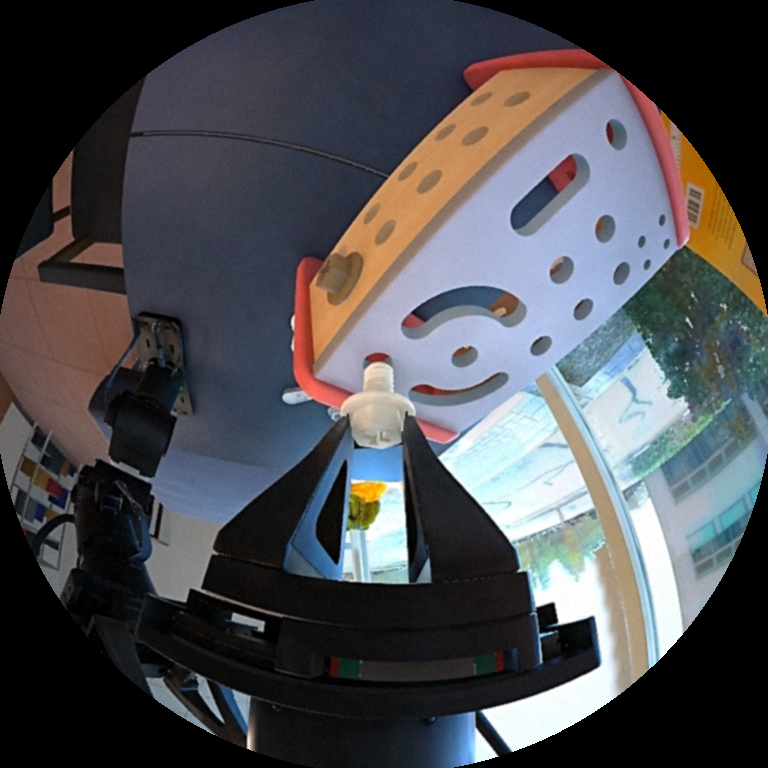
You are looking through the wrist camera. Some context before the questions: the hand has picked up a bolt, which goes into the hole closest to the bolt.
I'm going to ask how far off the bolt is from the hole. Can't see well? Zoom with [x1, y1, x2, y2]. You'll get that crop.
[270, 320, 420, 470]
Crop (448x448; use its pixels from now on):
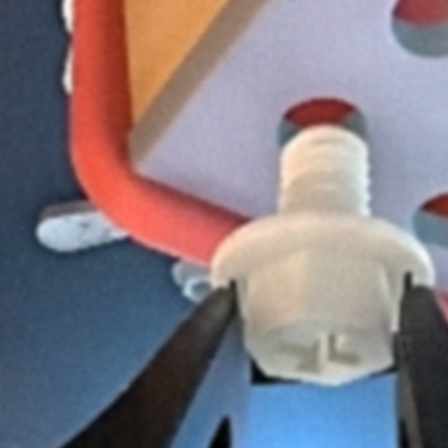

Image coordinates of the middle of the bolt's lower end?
(327, 146)

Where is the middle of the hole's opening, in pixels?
(321, 131)

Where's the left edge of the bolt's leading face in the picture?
(289, 148)

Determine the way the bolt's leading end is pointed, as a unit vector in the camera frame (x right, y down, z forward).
[0.01, -0.79, 0.61]

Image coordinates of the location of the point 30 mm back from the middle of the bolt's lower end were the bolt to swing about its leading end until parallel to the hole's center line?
(349, 294)

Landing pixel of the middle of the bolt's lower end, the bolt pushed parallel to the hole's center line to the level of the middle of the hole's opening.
(325, 129)

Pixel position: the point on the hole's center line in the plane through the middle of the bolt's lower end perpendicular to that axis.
(324, 148)

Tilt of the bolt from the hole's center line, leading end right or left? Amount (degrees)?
right, 7.3°

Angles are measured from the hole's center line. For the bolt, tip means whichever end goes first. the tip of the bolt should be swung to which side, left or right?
left

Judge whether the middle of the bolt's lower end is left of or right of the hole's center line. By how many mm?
right, 0.6 mm

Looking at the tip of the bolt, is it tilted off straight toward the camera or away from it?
Toward

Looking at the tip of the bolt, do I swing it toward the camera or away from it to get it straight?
Away
